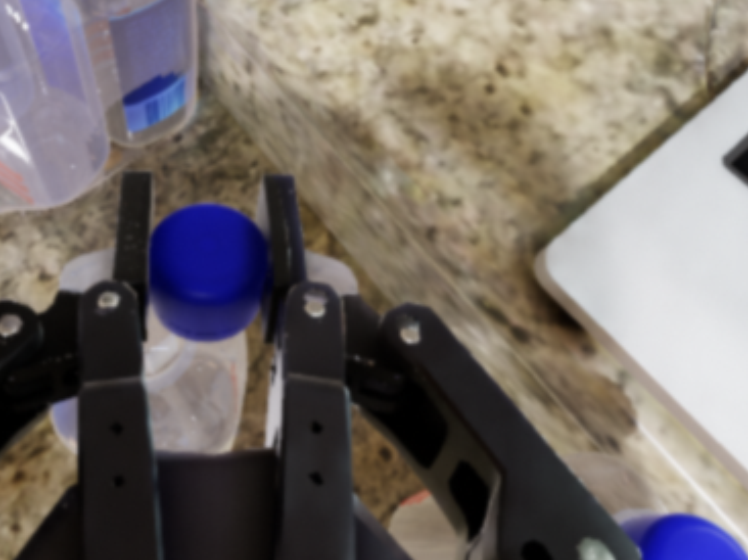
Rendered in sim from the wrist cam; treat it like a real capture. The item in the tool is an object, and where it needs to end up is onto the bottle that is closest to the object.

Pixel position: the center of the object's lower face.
(205, 291)
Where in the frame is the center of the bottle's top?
(135, 317)
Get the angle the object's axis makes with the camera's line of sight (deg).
32°
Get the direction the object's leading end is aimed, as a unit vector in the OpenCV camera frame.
[-0.07, 0.66, 0.75]
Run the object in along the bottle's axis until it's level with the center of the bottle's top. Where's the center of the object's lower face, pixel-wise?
(205, 306)
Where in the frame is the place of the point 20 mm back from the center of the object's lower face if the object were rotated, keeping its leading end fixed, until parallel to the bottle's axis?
(206, 263)
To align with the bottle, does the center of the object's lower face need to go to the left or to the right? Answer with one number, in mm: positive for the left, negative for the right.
19.0
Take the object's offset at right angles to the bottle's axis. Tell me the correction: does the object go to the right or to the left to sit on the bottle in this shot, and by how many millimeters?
To the left, 19.0 millimeters
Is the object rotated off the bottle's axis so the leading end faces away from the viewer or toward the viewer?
toward
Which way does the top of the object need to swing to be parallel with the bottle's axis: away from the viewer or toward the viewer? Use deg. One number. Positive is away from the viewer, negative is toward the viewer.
-13
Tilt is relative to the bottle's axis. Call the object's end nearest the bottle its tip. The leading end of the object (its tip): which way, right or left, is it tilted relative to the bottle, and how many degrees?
Left, 3°
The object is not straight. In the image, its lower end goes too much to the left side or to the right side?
left
